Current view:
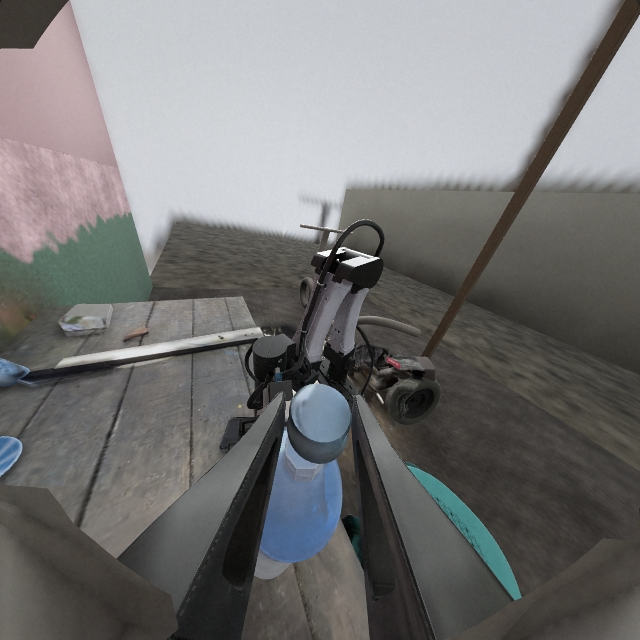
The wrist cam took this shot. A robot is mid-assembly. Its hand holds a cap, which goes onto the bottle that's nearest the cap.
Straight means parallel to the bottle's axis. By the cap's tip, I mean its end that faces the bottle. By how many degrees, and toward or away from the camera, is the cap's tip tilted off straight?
7 degrees, away from the camera.

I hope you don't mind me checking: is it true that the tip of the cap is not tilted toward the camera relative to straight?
Yes

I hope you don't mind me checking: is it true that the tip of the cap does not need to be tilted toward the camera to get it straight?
No

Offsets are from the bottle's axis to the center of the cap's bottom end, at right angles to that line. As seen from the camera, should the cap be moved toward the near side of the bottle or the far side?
far

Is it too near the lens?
Yes

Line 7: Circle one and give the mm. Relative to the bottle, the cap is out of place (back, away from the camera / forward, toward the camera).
Forward, toward the camera, 4.5 mm

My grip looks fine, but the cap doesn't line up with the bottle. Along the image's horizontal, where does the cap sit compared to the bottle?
To the right of it.

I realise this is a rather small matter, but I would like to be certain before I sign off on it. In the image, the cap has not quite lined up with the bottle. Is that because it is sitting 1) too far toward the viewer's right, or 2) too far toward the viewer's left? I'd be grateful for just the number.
1

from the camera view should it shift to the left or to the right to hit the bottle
to the left
